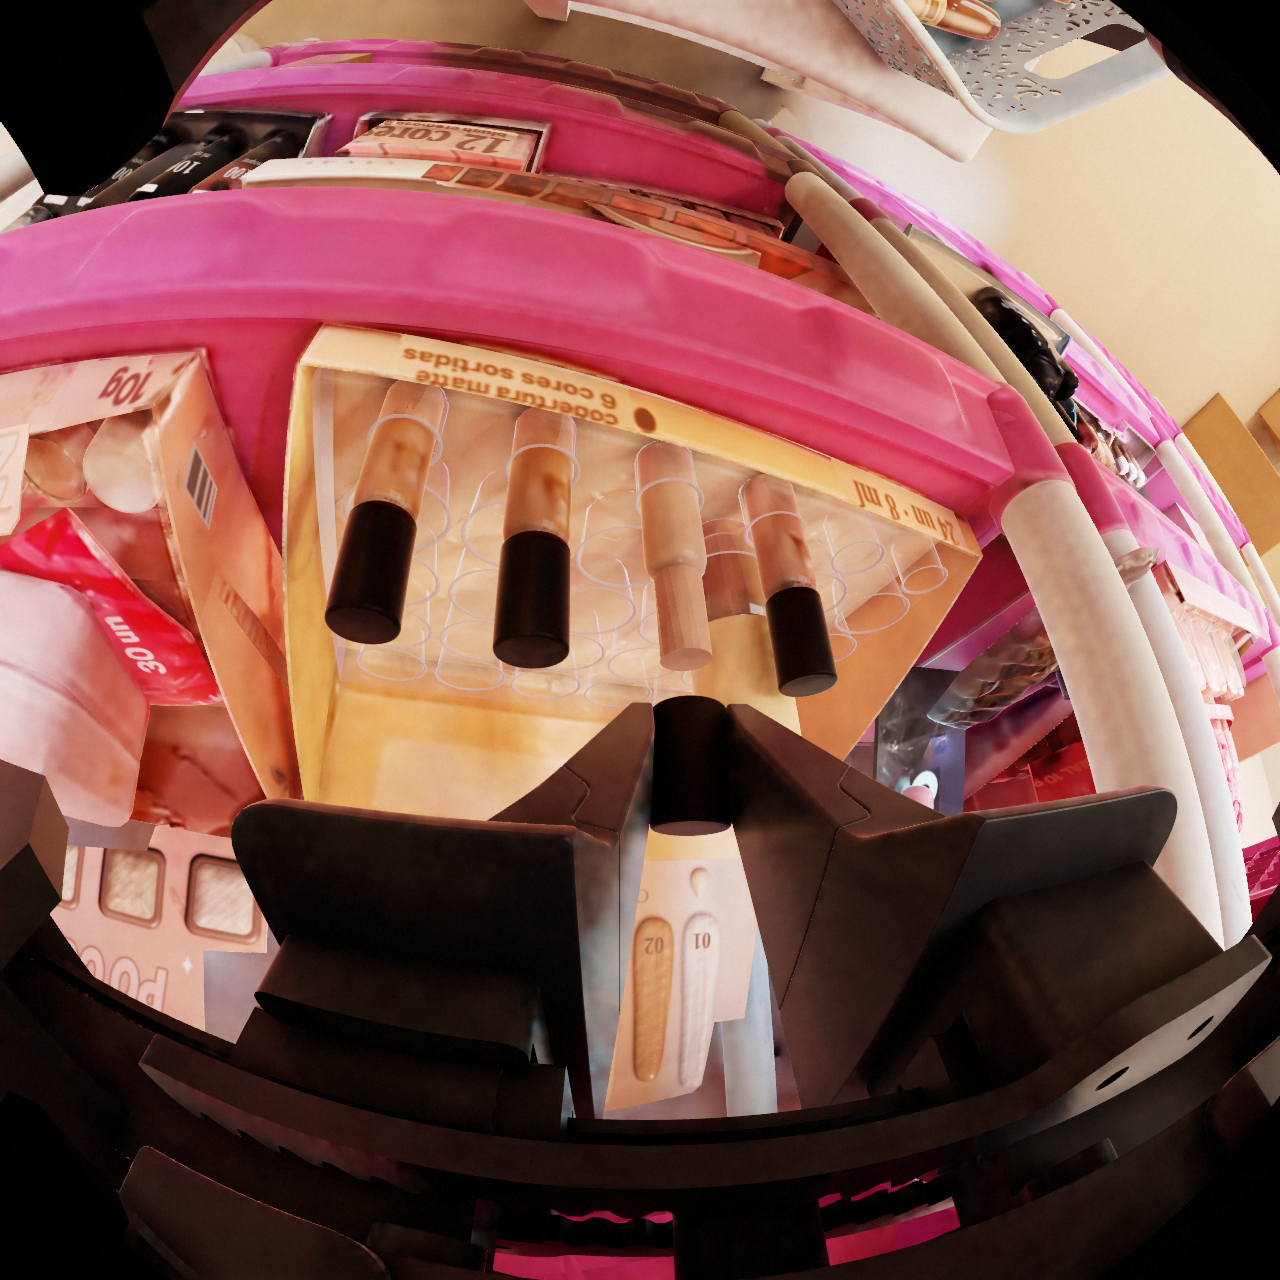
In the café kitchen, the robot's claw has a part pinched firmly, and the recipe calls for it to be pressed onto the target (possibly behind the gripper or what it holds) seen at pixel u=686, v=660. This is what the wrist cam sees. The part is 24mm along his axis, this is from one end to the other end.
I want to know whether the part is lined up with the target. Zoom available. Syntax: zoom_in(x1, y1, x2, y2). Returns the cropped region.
zoom_in(590, 580, 880, 870)
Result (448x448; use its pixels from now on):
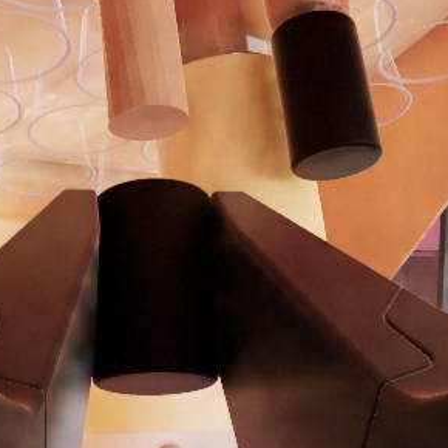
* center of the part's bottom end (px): [152, 200]
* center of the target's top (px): [148, 123]
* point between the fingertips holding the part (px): [143, 230]
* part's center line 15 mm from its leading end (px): [155, 314]
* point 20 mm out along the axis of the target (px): [162, 265]
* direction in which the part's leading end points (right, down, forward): [0.01, -0.86, 0.51]
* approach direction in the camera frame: [-0.06, -0.88, 0.47]
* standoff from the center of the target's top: 0.0122 m
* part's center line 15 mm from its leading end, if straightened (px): [163, 316]
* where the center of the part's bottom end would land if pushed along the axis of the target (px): [143, 114]
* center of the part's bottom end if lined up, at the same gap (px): [157, 208]
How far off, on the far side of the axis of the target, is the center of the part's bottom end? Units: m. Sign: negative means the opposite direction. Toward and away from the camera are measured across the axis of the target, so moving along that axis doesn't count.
-0.0030
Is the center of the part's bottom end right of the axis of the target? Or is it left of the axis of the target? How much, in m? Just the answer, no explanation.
0.0005 m left
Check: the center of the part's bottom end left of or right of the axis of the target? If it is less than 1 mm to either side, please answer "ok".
ok
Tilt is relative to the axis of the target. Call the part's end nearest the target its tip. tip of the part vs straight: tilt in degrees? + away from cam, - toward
+3°
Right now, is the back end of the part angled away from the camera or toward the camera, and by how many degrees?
Toward the camera, 3 degrees
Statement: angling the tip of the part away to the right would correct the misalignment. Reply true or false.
false
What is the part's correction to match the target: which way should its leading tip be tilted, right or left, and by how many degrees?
Left, 4 degrees
